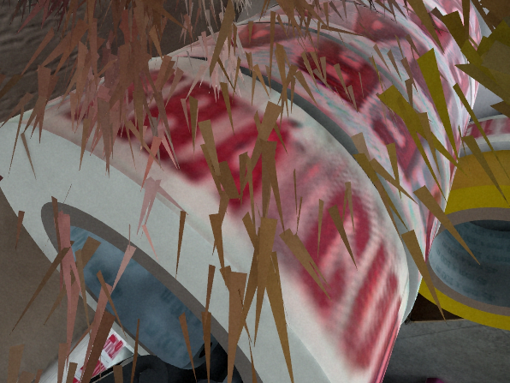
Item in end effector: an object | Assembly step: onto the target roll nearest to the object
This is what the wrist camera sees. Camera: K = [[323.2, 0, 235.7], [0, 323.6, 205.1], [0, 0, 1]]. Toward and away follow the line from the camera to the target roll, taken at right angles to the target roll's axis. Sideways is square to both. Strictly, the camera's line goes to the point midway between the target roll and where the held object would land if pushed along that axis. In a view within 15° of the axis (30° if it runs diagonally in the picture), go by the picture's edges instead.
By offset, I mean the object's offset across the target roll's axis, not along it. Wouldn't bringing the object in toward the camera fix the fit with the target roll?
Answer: No

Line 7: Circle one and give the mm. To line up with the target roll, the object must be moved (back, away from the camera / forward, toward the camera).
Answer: Back, away from the camera, 6 mm
